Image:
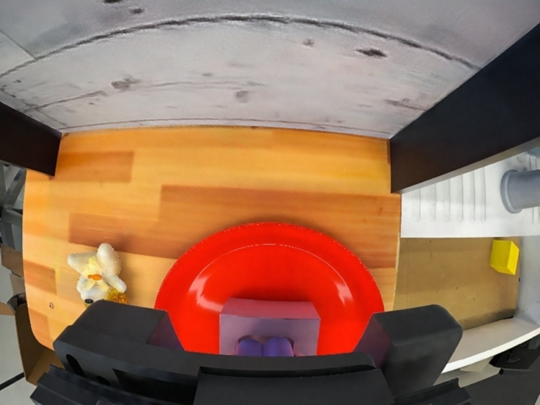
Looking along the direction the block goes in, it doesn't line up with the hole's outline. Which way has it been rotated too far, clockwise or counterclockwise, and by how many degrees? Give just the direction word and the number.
counterclockwise 8
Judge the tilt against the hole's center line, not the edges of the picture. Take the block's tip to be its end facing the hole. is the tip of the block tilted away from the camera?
yes
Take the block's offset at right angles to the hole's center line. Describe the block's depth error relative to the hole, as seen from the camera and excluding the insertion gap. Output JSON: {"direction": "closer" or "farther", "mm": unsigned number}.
{"direction": "closer", "mm": 2.1}
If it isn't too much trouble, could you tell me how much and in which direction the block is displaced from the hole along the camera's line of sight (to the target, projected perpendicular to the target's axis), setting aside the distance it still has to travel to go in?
2.1 mm toward the camera
